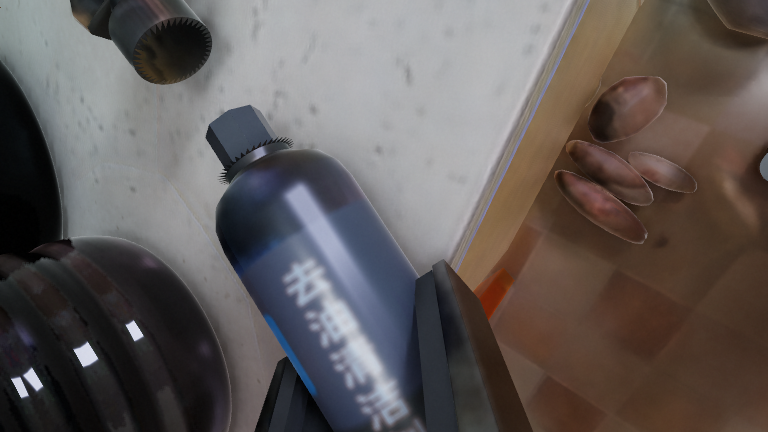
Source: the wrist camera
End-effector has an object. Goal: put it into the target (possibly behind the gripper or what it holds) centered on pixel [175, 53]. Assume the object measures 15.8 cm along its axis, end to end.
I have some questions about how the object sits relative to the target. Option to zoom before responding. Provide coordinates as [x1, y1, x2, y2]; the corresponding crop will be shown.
[40, 20, 380, 360]
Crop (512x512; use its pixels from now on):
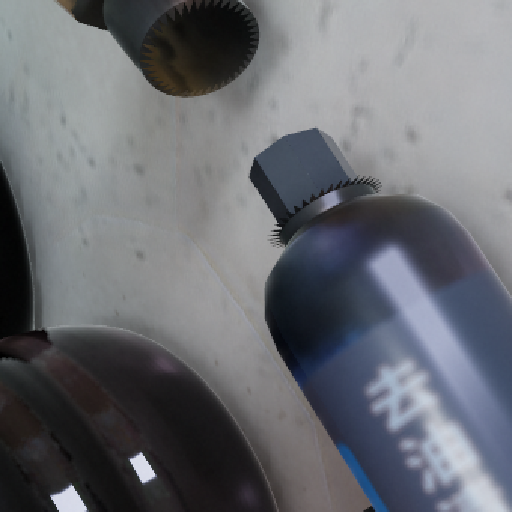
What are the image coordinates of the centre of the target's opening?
(203, 50)
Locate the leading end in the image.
(291, 156)
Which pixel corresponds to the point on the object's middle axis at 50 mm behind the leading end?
(406, 337)
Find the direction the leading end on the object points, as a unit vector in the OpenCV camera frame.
[-0.55, -0.83, 0.08]
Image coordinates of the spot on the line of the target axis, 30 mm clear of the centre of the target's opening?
(275, 138)
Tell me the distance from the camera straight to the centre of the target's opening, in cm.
17.9 cm
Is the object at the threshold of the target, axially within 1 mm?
No
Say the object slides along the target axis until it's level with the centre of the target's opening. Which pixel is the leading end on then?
(204, 49)
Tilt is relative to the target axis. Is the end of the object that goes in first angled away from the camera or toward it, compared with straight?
toward
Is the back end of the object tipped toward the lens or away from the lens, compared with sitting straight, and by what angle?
Away from the lens, 6°
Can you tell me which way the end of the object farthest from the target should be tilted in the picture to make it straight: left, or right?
Right
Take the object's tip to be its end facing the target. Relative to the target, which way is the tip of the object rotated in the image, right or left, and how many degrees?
Right, 6 degrees
